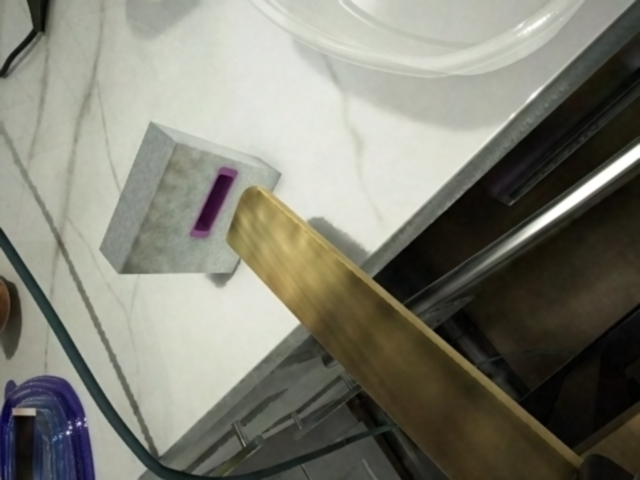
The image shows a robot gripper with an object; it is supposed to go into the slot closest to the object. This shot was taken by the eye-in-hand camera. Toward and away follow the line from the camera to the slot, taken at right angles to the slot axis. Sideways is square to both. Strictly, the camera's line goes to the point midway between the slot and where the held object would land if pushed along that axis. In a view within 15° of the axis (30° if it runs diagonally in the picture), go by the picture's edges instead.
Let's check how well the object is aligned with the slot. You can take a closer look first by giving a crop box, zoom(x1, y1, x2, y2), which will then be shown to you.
zoom(90, 10, 470, 390)
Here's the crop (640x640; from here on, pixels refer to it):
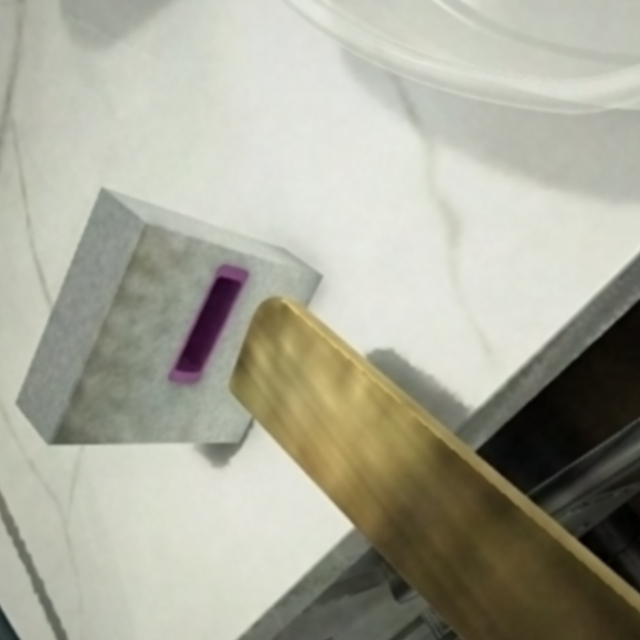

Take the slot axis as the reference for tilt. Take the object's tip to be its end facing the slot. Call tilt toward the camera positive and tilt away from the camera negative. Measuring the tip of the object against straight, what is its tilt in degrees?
-14°

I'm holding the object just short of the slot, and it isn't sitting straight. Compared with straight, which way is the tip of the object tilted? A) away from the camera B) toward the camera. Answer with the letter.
A

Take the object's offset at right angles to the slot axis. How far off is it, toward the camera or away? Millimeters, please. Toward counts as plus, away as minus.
+17.9 mm

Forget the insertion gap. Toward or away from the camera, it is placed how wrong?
Too much toward the camera
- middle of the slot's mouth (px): (208, 326)
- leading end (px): (254, 336)
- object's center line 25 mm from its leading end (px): (299, 382)
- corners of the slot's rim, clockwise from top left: (218, 275), (242, 281), (199, 373), (174, 370)
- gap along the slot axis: 31.0 mm
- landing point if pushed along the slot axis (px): (187, 280)
